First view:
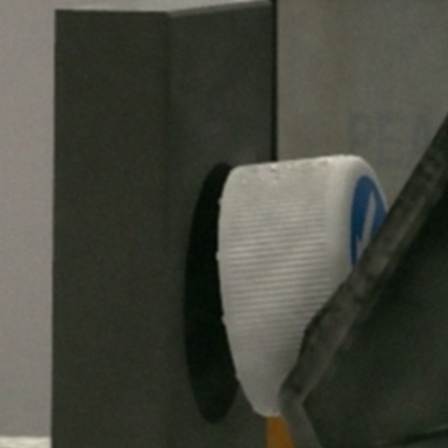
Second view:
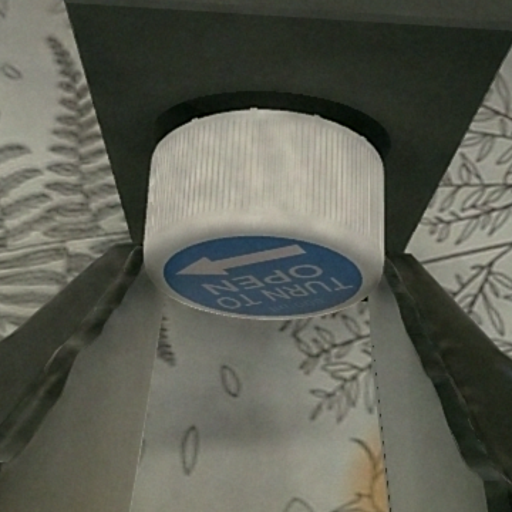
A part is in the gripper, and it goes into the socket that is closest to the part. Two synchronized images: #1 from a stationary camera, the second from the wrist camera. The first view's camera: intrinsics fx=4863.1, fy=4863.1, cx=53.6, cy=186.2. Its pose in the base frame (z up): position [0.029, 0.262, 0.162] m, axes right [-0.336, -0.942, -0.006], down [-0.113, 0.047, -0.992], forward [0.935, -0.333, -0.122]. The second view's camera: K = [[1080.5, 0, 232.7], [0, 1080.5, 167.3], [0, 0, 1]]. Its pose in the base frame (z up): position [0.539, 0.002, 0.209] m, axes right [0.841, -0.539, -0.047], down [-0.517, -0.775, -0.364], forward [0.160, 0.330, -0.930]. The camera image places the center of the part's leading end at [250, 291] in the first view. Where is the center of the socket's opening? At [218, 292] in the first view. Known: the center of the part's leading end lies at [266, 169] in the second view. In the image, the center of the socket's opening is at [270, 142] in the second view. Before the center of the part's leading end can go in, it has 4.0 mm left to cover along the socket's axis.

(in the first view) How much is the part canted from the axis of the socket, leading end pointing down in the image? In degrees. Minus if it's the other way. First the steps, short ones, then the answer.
Leading end at [250, 291]
10 mm back along its center line: [331, 282]
If it were straight, that would be at [331, 294]
The difference has a component of 12.0 px up in the image
At about 8.39 px/mm, that's 12.0 / 8.39 = 1.4 mm
Its rear end leans asin(1.4 / 10) = 8° that way, so its leading end points down in the image
So: 8
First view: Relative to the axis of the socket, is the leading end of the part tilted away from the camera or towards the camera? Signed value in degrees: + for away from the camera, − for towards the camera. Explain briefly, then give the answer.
If it were straight, the part would be seen about 75° from end-on
It's seen about 76° from end-on
Its rear end leans 76 - 75 = 1° away from the camera, so its leading end points towards the camera
So: -1
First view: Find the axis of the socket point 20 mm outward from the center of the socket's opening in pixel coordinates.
[381, 299]
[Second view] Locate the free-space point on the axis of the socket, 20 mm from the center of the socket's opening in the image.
[261, 289]
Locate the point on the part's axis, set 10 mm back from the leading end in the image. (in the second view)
[264, 238]
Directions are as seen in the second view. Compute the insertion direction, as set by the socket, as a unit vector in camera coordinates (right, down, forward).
[0.07, -0.93, 0.36]
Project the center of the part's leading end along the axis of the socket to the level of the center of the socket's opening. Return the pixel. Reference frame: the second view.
[268, 141]
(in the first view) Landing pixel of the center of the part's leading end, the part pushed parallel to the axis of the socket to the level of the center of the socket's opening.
[218, 290]
